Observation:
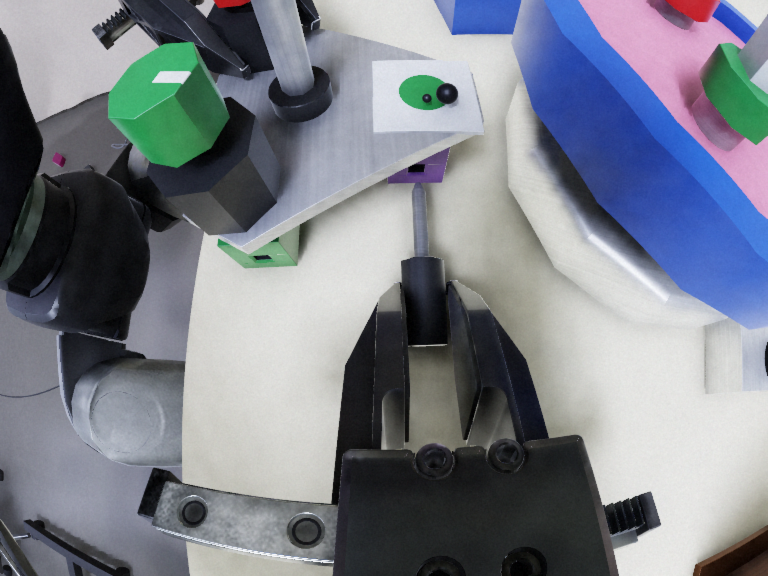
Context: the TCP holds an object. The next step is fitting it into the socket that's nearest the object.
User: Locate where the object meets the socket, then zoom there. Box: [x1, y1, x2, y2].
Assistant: [320, 120, 490, 290]
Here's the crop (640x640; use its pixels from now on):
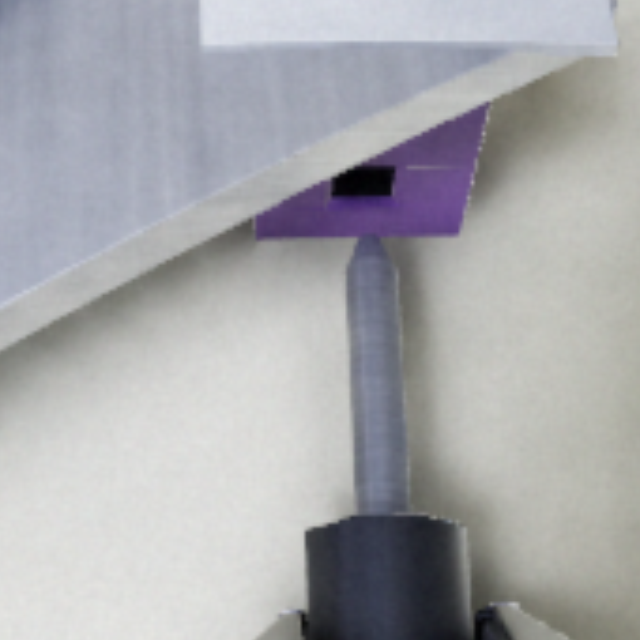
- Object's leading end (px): [368, 236]
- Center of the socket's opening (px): [363, 186]
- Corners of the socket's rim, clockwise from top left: [333, 169], [395, 168], [392, 202], [332, 203]
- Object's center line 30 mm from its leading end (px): [384, 541]
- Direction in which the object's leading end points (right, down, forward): [-0.02, -0.98, 0.18]
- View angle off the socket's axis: 57°
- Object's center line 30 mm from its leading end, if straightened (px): [388, 535]
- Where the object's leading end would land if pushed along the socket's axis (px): [363, 164]
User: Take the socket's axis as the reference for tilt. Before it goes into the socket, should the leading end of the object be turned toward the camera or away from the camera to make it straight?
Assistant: away
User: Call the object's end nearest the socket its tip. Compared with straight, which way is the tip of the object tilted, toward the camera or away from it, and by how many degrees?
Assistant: Toward the camera, 4°
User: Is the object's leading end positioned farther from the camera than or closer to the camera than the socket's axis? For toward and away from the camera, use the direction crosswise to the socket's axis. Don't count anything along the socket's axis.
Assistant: Closer
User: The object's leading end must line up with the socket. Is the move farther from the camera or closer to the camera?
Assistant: Farther
